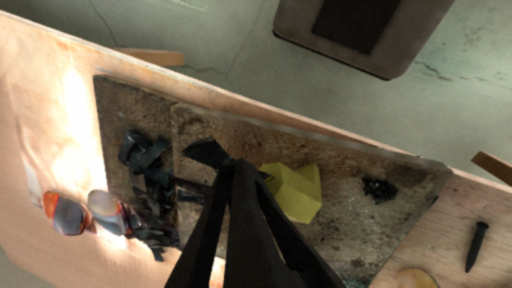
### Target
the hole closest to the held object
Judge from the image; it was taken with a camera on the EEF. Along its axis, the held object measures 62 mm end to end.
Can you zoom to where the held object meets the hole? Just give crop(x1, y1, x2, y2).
crop(180, 110, 320, 250)
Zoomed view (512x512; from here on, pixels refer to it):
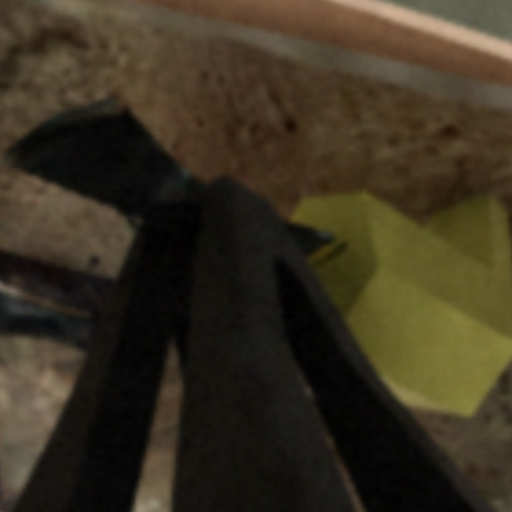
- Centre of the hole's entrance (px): (311, 267)
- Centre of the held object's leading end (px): (298, 259)
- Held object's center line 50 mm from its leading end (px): (110, 159)
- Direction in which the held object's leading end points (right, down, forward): [0.56, 0.43, 0.71]
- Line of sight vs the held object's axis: 37°
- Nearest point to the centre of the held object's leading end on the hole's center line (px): (299, 260)
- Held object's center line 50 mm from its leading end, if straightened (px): (72, 142)
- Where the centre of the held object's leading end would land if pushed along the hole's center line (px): (311, 266)

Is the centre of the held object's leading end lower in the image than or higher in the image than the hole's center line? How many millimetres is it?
0 mm

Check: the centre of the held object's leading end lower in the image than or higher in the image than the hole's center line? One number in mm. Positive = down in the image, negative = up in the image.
0

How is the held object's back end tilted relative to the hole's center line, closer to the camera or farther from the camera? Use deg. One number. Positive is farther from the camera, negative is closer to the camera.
-16

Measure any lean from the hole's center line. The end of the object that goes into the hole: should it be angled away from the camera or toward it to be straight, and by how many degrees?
Toward the camera, 16°
